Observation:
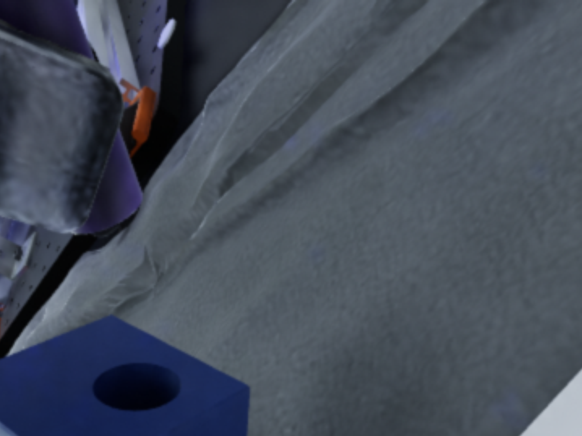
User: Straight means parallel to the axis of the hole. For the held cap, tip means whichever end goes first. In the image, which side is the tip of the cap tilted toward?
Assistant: Right
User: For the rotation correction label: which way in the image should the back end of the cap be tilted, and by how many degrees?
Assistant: Right, 16.9°
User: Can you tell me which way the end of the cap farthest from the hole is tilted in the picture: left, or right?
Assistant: Left
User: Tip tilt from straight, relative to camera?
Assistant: 7.3° away from the camera.
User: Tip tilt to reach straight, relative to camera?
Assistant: 7.3° toward the camera.
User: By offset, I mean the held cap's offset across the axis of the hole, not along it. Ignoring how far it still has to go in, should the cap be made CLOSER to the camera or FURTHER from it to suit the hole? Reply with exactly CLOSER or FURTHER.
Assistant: CLOSER
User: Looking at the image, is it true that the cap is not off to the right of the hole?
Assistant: Yes
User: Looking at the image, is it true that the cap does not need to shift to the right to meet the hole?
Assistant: No
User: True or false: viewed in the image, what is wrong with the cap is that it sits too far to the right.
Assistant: False
